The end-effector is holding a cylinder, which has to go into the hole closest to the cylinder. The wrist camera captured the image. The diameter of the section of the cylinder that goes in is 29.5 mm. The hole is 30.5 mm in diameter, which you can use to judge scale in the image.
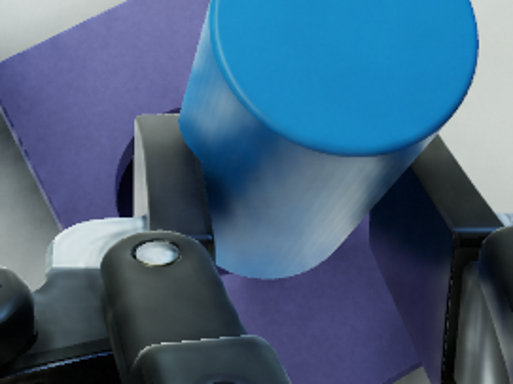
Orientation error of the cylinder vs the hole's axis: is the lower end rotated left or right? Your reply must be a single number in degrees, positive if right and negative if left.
-3
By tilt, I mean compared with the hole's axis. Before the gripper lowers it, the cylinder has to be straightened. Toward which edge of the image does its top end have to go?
Left
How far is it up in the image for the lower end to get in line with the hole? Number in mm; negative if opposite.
5.3
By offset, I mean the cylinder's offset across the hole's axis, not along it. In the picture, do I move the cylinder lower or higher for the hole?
Move it higher in the picture.
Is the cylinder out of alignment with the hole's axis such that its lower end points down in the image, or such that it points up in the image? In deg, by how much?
down, 3 degrees
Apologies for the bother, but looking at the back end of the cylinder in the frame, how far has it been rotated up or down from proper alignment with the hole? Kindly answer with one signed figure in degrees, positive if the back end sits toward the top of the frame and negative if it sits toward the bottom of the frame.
+3°
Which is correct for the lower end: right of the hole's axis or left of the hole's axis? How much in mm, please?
right, 7.7 mm
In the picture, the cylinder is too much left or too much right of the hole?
Too much right
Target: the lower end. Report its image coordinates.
(261, 183)
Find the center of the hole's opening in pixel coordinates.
(202, 188)
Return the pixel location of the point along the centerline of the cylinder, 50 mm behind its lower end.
(326, 56)
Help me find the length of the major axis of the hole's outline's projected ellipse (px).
176 px
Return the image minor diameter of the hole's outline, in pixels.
171 px
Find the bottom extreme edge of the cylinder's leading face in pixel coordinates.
(265, 280)
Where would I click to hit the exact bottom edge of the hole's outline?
(203, 277)
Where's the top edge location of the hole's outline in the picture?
(200, 104)
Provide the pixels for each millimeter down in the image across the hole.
5.7
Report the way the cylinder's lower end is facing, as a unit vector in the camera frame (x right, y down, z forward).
[-0.07, 0.43, 0.90]
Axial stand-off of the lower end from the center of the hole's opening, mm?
Hard to tell from nearly end-on: probably 21 to 43 mm. A side view would settle it.
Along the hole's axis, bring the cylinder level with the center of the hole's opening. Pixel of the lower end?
(247, 219)
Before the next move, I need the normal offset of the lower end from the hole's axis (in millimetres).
9.4 mm
